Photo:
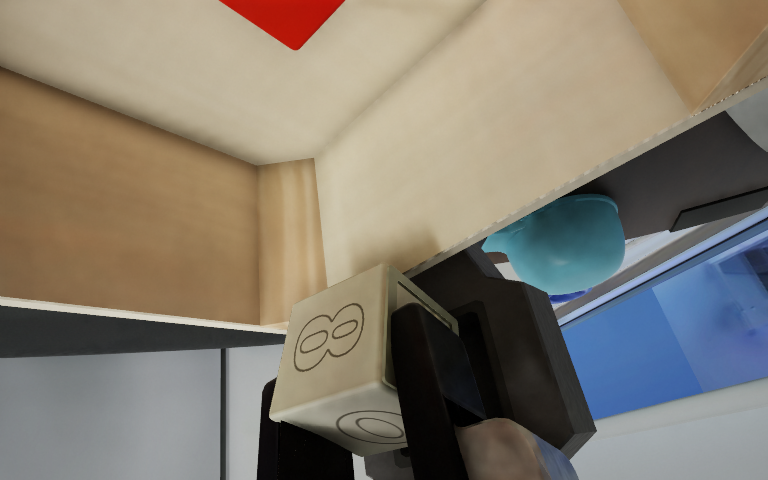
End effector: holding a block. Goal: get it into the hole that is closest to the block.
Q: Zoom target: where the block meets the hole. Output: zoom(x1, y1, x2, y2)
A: zoom(300, 190, 590, 480)
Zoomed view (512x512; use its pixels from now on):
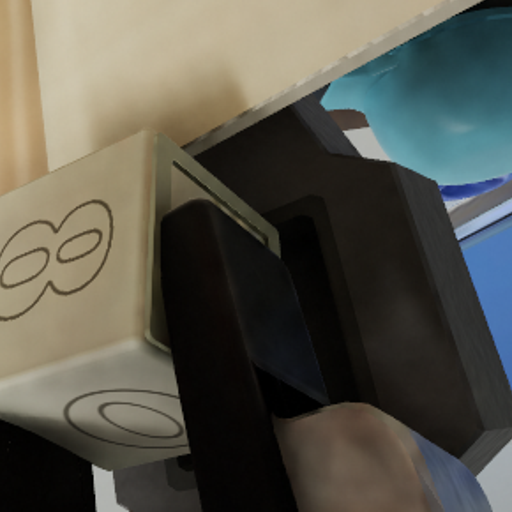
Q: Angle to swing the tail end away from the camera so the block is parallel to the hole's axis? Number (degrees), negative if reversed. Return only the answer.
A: 0
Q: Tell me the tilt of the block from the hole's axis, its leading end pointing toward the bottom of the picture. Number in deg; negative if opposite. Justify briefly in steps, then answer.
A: Leading end at [194, 348]
20 mm back along its center line: [103, 289]
If it were straight, that would be at [95, 344]
The difference has a component of 54.9 px toward the top of the picture
At about 8.42 px/mm, that's 54.9 / 8.42 = 6.5 mm
Its tail end leans asin(6.5 / 20) = 19° that way, so its leading end points toward the bottom of the picture
Answer: 19
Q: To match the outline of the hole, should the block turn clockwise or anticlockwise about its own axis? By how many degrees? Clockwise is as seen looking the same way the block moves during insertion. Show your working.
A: Across its leading end, its midline runs from [193, 259] to [195, 455]
Matched to the hole, that would run from [195, 259] to [194, 455]
So it's rolled about 1° anticlockwise
Answer: Clockwise, 1°
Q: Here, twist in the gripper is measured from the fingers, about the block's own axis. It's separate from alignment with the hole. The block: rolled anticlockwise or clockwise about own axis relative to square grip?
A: Clockwise
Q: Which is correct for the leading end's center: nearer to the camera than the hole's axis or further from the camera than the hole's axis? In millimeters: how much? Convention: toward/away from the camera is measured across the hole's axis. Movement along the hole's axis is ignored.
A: Nearer, 2.0 mm
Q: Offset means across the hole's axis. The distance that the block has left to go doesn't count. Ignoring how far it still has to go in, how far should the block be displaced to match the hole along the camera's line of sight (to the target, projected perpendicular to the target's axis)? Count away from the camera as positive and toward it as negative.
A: +2.0 mm
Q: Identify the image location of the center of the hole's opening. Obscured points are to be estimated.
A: [244, 343]
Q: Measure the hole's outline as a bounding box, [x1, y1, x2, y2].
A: [147, 210, 371, 473]
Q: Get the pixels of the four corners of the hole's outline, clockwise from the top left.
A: [147, 275], [310, 210], [371, 433], [179, 473]
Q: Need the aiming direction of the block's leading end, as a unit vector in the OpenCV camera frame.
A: [0.60, 0.56, 0.57]
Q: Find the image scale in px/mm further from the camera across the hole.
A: 5.4
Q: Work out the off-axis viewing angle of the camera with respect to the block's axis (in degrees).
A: 42°
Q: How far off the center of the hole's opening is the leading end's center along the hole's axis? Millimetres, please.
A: 15.3 mm
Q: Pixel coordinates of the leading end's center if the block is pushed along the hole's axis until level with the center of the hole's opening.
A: [255, 351]
